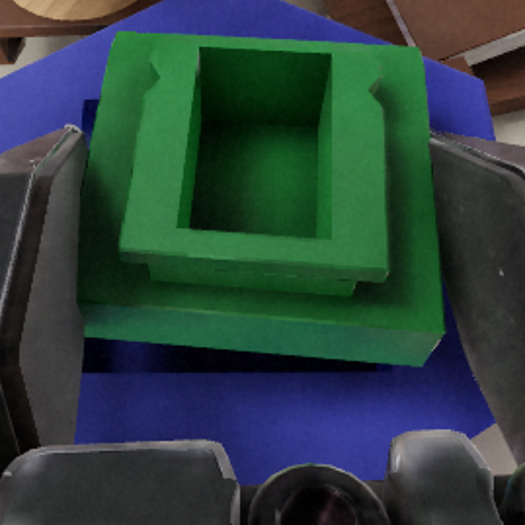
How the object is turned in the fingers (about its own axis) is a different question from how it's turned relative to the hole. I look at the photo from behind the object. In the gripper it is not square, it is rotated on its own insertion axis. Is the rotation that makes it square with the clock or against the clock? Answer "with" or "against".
against
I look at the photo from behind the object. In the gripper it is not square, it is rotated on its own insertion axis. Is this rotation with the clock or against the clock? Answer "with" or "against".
with
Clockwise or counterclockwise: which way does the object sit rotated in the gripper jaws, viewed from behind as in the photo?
Clockwise
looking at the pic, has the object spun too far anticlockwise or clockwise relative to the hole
clockwise
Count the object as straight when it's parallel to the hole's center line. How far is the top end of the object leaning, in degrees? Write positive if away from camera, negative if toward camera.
+4°
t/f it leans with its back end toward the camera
false
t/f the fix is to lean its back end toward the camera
true
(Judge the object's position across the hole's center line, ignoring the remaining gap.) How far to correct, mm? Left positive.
4.7 mm
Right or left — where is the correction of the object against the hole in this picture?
Left
